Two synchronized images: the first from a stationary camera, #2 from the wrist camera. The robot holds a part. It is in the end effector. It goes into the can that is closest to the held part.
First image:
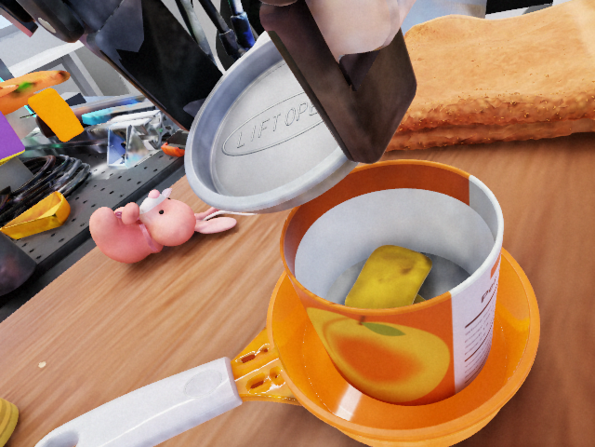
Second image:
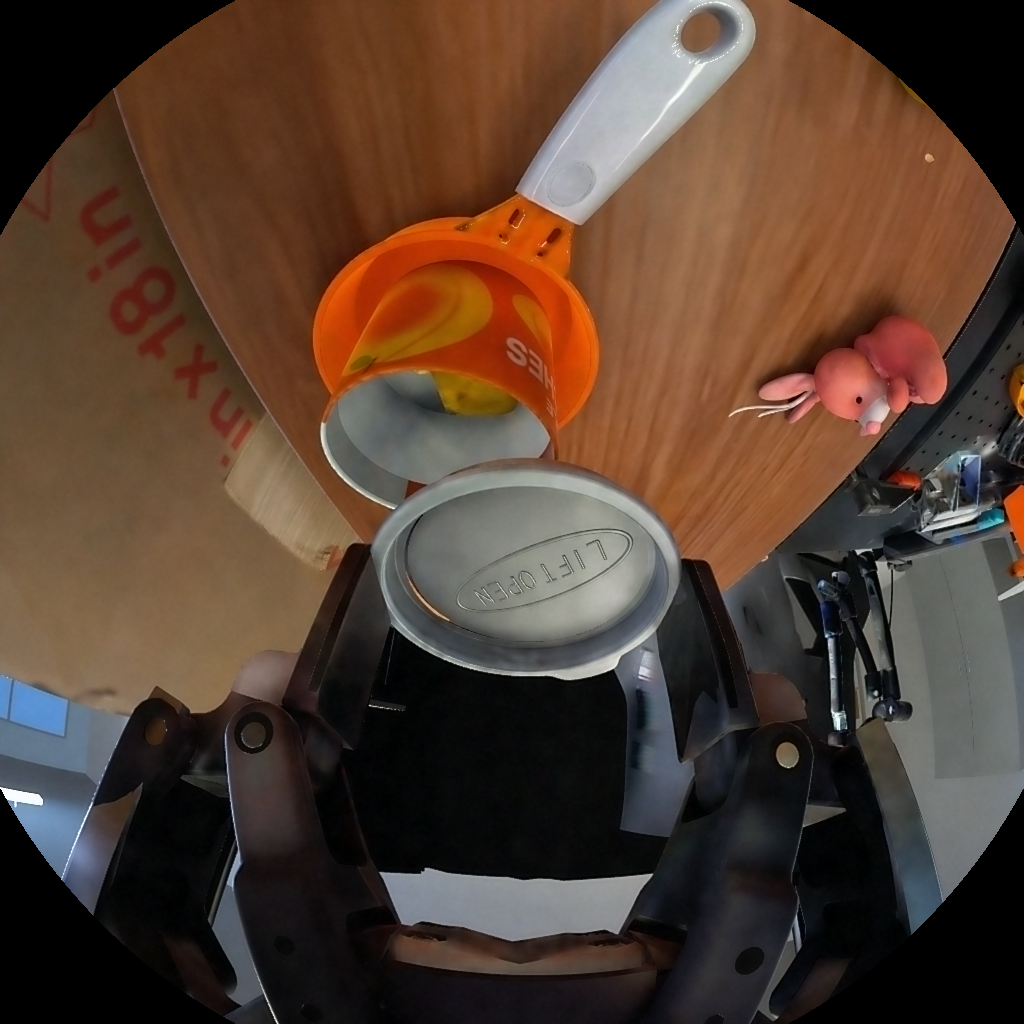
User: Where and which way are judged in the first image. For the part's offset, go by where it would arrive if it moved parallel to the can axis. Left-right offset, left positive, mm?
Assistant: 17 mm

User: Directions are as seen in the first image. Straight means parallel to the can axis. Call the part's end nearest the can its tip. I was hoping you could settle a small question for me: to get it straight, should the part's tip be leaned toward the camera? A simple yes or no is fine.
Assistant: Yes

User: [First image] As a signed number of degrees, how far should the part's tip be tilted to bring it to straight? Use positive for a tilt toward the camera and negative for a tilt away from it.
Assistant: +16°

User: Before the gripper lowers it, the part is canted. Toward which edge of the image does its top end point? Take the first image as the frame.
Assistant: Left

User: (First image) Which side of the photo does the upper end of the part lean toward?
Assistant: The left.

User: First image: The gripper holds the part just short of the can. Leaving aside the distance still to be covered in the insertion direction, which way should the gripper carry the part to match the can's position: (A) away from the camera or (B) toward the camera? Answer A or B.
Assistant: B
